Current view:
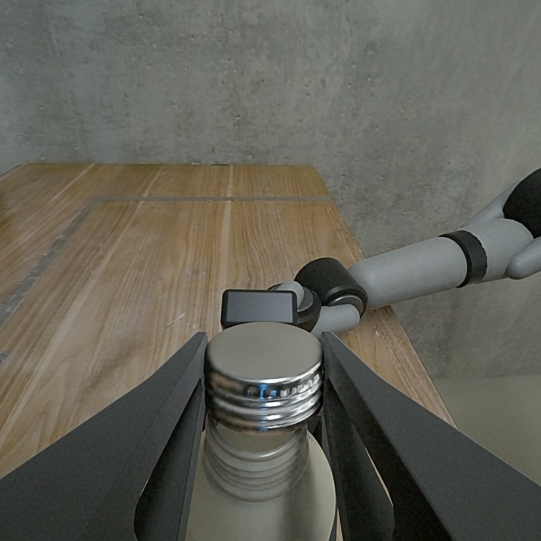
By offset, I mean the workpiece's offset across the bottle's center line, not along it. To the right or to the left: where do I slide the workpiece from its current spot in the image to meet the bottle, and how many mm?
To the left, 2 mm

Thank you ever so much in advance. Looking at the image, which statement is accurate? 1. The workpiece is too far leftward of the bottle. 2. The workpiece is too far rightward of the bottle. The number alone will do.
2

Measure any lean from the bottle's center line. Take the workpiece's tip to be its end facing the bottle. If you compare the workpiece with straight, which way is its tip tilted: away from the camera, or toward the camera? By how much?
Toward the camera, 17 degrees

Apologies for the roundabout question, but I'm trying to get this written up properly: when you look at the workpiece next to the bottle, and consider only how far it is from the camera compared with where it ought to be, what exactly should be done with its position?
Move it closer to the camera

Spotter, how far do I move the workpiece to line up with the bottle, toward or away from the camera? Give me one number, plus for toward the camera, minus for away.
+1 mm
